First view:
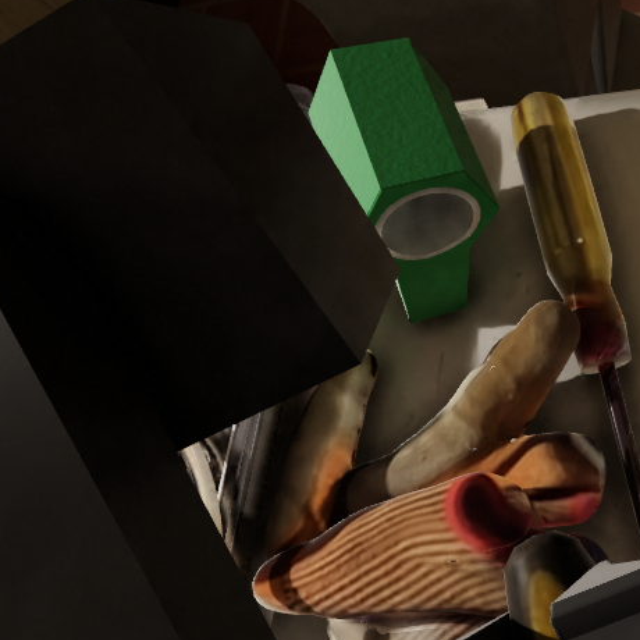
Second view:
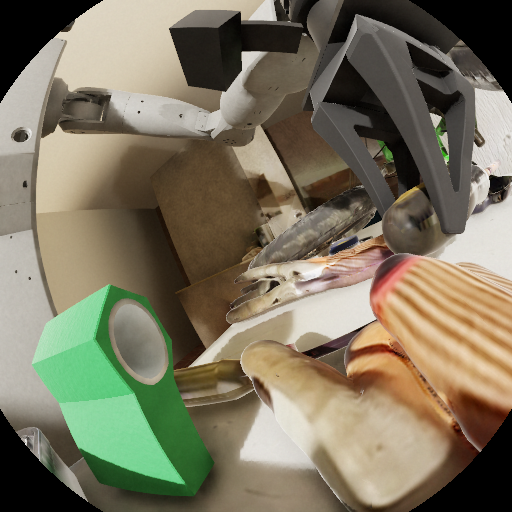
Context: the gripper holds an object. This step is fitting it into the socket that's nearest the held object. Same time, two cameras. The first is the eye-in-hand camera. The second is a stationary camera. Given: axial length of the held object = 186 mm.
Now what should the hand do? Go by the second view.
Move the object 5 mm toward the top of the picture and 4 mm to the far side. Then slide it straight in.
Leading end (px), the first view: [533, 535]
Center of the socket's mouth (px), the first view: [428, 226]
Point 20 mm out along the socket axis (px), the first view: [449, 279]
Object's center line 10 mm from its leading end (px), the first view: [547, 571]
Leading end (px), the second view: [392, 240]
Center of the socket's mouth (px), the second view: [141, 340]
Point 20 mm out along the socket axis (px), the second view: [184, 323]
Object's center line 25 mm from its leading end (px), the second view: [426, 217]
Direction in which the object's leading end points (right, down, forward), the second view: [-0.91, 0.42, -0.06]
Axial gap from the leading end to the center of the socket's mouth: 99 mm
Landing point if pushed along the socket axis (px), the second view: [142, 356]
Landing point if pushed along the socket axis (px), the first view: [421, 239]
